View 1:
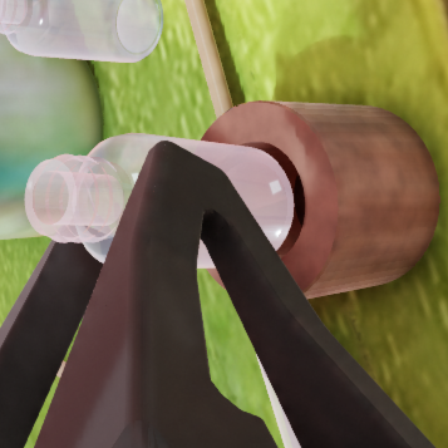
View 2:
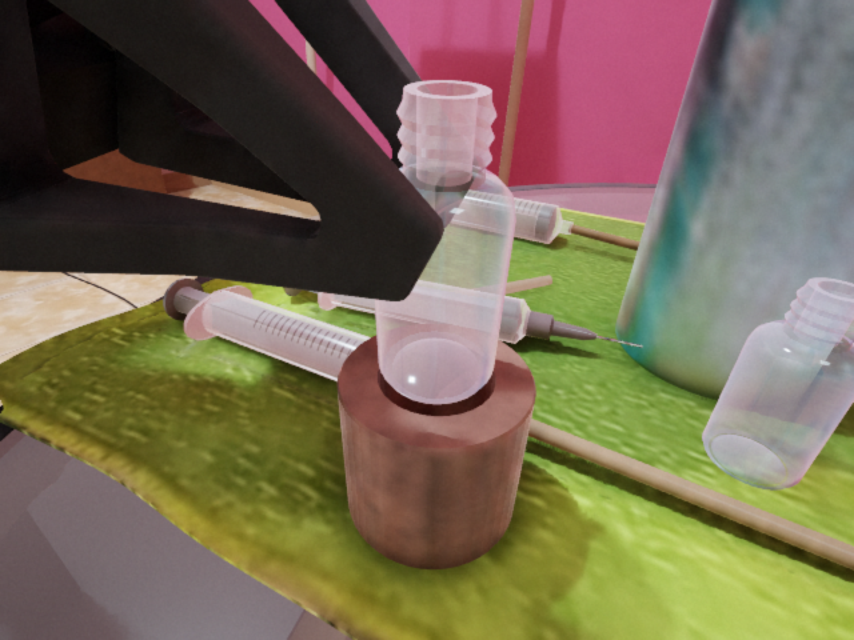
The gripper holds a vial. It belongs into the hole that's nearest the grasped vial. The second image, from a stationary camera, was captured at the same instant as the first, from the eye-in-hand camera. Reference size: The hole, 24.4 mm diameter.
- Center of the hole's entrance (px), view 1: (256, 202)
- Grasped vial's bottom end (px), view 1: (249, 206)
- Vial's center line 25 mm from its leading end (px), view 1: (165, 202)
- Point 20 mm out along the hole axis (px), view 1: (184, 208)
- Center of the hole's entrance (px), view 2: (436, 374)
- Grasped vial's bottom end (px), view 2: (435, 366)
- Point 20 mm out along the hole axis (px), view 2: (440, 288)
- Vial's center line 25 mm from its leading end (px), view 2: (440, 260)
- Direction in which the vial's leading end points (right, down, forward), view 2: [-0.02, 0.79, 0.62]
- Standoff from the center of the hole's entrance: 1.6 mm
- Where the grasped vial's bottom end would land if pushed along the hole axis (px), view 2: (435, 372)
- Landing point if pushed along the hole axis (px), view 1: (255, 206)

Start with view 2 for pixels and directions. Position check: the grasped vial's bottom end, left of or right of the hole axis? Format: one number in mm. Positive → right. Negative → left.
-0.2

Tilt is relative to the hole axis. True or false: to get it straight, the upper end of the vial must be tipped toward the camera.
False

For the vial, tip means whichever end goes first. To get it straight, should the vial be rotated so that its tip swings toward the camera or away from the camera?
Toward the camera

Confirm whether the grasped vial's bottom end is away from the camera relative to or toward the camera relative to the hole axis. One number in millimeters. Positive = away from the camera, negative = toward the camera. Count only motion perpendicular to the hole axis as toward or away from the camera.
0.7
